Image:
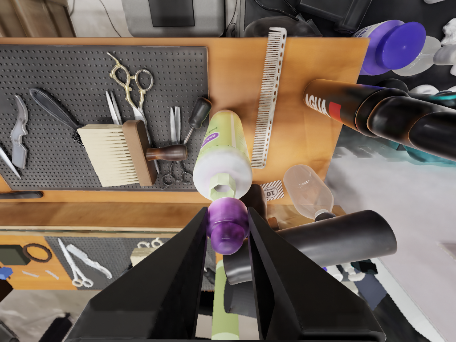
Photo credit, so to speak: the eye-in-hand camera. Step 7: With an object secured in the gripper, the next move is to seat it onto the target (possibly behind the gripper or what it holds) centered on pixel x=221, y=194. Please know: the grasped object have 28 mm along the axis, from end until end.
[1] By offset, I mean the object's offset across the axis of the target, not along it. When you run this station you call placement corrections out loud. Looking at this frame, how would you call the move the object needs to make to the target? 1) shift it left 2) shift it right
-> 1

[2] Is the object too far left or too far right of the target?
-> right

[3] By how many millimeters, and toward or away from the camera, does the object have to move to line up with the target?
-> 1.5 mm toward the camera.

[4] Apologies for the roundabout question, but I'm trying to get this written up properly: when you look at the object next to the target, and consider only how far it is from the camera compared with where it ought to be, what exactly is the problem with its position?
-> It's too far from the camera

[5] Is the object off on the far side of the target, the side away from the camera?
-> Yes

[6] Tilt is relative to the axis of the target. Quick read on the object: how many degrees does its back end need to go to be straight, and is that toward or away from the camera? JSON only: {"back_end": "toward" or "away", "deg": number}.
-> {"back_end": "toward", "deg": 3}

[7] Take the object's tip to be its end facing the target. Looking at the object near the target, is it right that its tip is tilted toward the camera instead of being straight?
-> Yes
